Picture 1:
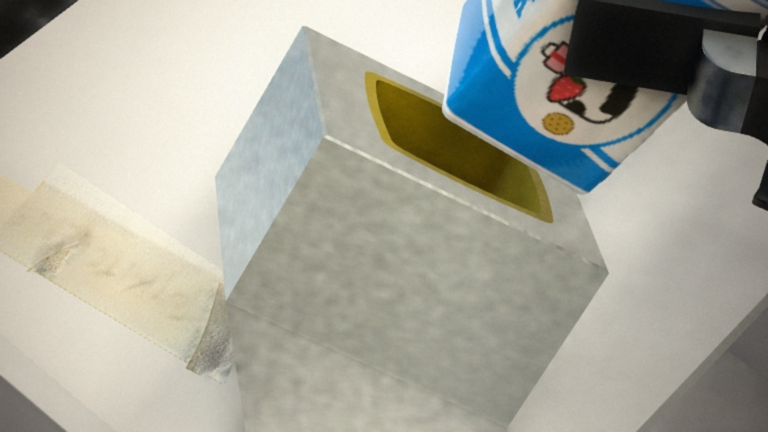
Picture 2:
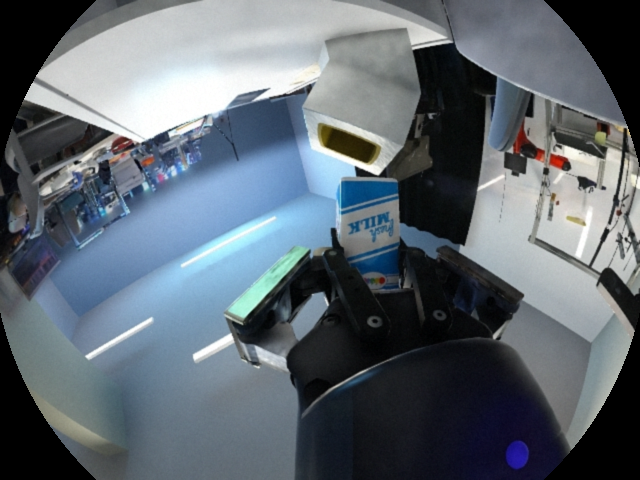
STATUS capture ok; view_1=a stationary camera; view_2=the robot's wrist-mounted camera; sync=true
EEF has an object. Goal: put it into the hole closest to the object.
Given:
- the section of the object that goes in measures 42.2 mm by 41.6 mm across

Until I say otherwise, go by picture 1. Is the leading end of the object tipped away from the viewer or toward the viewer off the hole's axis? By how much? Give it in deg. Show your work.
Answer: If it were straight, the object would be seen about 74° from end-on
It's seen about 54° from end-on
Its back end leans 74 - 54 = 20° toward the viewer, so its leading end points away from the viewer
=> Away, 20°

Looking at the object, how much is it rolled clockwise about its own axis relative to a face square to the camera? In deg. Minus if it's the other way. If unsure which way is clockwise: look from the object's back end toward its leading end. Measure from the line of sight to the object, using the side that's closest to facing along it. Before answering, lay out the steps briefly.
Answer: Across its leading end, its midline runs from (447, 60) to (591, 144)
Square to the camera, that would run from (457, 41) to (582, 164)
So it's rolled about 23° anticlockwise
=> -23

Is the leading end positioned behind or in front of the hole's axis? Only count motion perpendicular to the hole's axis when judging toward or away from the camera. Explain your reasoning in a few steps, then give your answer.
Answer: Picture 1: leading end at (520, 102), hole at (457, 145)
Picture 2: leading end at (364, 184), hole at (347, 145)
Let g be the gap along the axis, d the offset away from picture 1's camera, and s the offset to the right in picture 1
s ≈ 7.1 mm
In picture 1 it looks 15.5 mm out along the axis: 0.95 g + 0.3 d = 15.5
In picture 2 it looks 22.2 mm across the axis (right is positive): -0.97 d + 0.26 s = 22.2
Solving: g = 22.9 mm, d = -21.0 mm
=> In front

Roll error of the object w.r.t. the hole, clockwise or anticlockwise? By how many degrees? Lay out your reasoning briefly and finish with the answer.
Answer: Across its leading end, its midline runs from (447, 60) to (591, 144)
Matched to the hole, that would run from (447, 62) to (591, 142)
So it's rolled about 2° clockwise
=> Clockwise, 2°

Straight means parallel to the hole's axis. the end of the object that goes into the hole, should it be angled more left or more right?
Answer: right

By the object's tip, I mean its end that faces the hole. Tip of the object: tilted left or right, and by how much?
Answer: Left by 10°

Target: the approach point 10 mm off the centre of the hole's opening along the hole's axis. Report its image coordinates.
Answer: (479, 111)

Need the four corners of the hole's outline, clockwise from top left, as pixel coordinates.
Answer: (370, 72), (521, 146), (548, 221), (388, 144)

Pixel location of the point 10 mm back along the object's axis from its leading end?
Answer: (545, 76)

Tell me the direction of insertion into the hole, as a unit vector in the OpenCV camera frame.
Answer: [-0.49, 0.80, 0.34]

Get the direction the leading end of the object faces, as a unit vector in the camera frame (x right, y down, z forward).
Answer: [-0.53, 0.55, 0.65]

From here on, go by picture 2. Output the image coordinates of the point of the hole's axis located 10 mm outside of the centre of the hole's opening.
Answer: (342, 157)

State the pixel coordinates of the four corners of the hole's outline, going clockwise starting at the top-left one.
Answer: (320, 123), (379, 146), (368, 164), (322, 146)

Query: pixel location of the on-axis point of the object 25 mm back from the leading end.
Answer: (365, 218)

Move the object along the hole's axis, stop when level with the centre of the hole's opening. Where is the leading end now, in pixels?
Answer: (374, 157)

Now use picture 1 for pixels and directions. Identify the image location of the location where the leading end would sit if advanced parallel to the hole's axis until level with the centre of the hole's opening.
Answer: (468, 185)

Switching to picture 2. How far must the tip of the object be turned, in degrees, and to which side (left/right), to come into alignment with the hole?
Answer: 23 degrees, right

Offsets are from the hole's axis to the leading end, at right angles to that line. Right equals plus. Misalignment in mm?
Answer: 22.2 mm

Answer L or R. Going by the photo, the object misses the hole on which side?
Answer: R
